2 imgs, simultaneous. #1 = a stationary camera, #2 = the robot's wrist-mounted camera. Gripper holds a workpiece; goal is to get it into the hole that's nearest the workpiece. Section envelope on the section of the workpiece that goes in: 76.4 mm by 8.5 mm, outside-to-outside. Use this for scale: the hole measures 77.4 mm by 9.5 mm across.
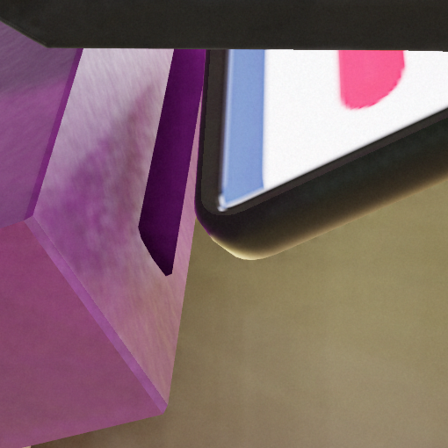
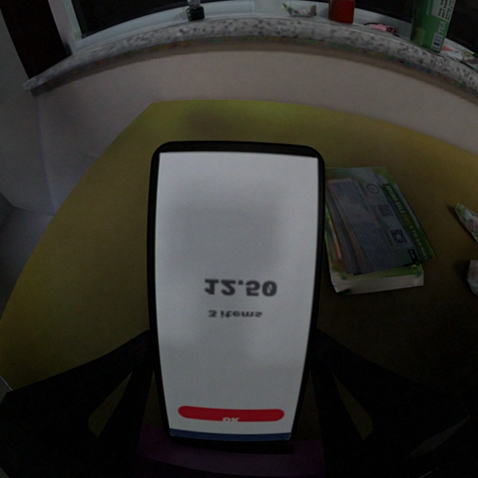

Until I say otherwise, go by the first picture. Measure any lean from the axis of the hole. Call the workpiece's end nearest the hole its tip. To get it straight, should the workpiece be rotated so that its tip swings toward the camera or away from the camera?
Toward the camera
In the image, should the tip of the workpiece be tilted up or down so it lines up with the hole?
up
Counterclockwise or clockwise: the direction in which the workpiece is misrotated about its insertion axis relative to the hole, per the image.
counterclockwise
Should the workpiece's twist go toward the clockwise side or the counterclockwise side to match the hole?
clockwise
